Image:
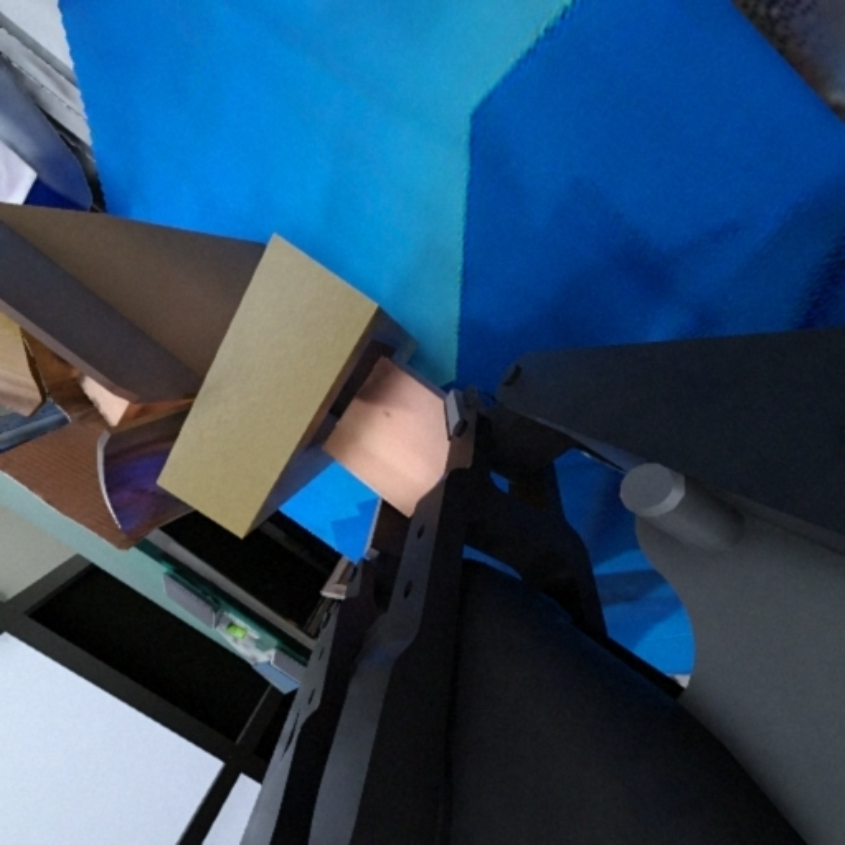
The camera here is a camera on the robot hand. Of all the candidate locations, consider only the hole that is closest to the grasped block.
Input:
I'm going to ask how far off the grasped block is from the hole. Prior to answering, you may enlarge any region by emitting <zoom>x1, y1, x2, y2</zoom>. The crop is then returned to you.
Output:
<zoom>250, 280, 490, 520</zoom>
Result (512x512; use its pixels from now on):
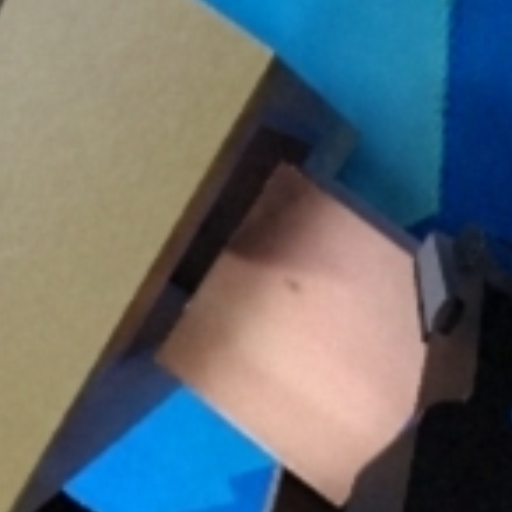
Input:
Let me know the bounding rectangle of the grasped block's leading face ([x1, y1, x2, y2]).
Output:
[150, 159, 337, 360]
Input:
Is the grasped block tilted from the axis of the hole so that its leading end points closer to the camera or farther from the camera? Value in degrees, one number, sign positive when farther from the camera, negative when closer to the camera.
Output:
+5
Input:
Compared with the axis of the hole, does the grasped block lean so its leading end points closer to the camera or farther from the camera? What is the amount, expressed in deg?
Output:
5° farther
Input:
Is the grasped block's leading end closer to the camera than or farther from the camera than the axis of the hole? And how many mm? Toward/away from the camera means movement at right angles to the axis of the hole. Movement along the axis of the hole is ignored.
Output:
Can't tell exactly from this view: somewhere between 4.0 mm farther and 19.0 mm farther. A closer look or another angle would help.
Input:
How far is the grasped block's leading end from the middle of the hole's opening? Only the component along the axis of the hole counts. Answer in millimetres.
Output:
5.1 mm
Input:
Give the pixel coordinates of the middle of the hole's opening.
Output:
[230, 239]
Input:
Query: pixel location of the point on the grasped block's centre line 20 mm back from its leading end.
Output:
[323, 309]
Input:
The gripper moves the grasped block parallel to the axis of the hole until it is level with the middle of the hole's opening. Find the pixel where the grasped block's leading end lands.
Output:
[238, 245]
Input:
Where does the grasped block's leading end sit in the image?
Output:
[256, 258]
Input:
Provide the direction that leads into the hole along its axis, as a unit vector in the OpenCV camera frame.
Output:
[-0.83, -0.56, -0.04]
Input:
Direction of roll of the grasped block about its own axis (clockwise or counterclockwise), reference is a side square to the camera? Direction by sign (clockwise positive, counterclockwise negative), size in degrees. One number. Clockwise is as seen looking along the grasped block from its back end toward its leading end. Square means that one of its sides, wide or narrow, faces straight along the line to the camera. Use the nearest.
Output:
-14
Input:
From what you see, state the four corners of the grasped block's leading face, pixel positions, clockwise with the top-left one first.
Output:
[281, 159], [337, 180], [240, 323], [150, 360]
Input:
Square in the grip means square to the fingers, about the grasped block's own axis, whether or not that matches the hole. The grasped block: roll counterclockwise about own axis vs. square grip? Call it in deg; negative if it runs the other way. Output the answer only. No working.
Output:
-10
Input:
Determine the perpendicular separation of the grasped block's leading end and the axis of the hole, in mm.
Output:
11.2
